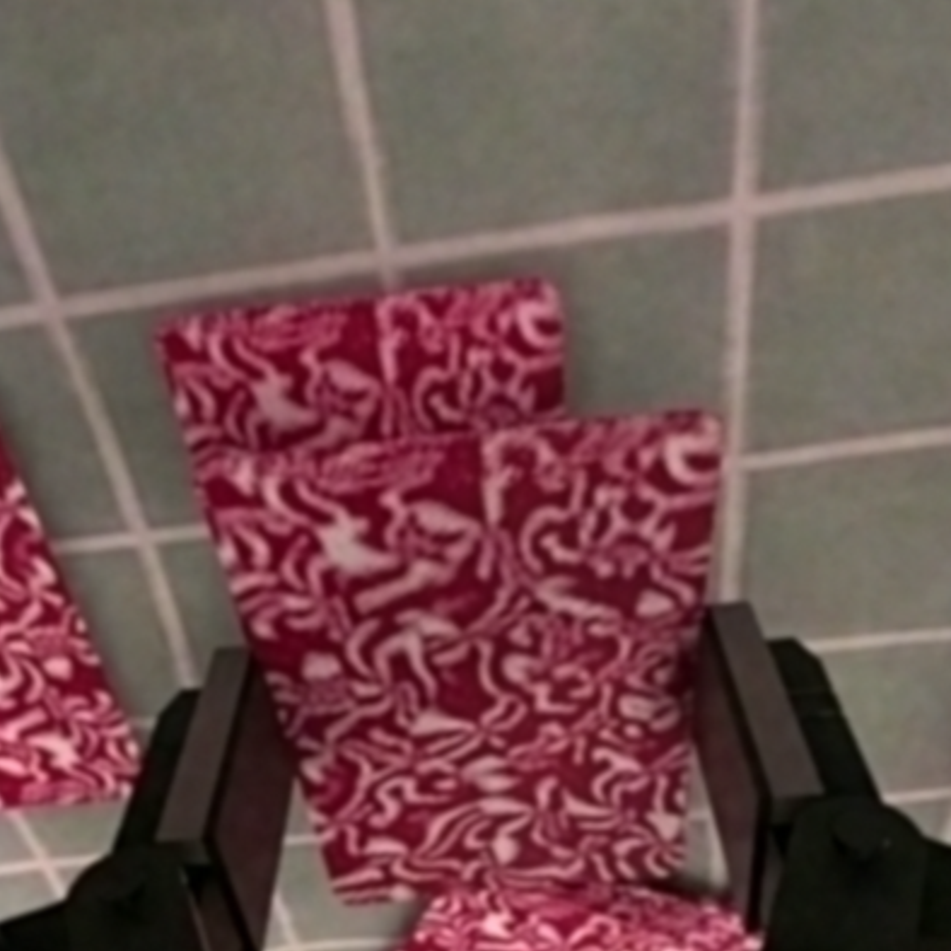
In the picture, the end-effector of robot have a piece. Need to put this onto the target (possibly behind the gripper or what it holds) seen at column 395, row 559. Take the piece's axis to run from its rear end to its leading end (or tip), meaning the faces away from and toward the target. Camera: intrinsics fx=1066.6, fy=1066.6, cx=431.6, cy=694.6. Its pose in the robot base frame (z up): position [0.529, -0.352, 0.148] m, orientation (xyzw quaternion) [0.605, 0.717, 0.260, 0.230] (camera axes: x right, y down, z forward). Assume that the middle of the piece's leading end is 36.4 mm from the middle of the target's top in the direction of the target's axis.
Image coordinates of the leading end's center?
[484, 697]
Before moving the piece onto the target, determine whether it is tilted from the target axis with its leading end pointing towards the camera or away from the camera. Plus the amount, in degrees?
6° towards
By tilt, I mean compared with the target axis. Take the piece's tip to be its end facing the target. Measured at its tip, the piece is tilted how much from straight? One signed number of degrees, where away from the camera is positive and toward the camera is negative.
-6°
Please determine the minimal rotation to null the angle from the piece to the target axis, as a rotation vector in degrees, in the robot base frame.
[3, -6, 0]
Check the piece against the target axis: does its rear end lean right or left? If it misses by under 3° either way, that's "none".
none
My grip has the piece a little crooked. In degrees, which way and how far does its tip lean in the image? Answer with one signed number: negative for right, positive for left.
2°
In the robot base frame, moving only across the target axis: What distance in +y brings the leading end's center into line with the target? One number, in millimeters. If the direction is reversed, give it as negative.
-13.0
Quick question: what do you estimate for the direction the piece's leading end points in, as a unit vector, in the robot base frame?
[-0.10, -0.05, -0.99]
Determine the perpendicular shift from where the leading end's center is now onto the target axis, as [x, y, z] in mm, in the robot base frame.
[4.0, -13.0, 0.0]
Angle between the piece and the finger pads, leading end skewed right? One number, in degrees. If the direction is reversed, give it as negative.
-1
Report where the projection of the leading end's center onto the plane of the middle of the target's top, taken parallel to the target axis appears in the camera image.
[479, 550]
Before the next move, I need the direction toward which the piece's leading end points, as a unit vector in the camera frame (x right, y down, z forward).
[-0.02, -0.73, 0.69]
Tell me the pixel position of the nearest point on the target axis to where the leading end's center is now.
[384, 706]
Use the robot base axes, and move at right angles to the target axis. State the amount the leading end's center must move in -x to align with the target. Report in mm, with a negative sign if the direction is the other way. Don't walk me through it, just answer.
-4.0
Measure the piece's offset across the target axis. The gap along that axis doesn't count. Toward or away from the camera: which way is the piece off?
Toward the camera
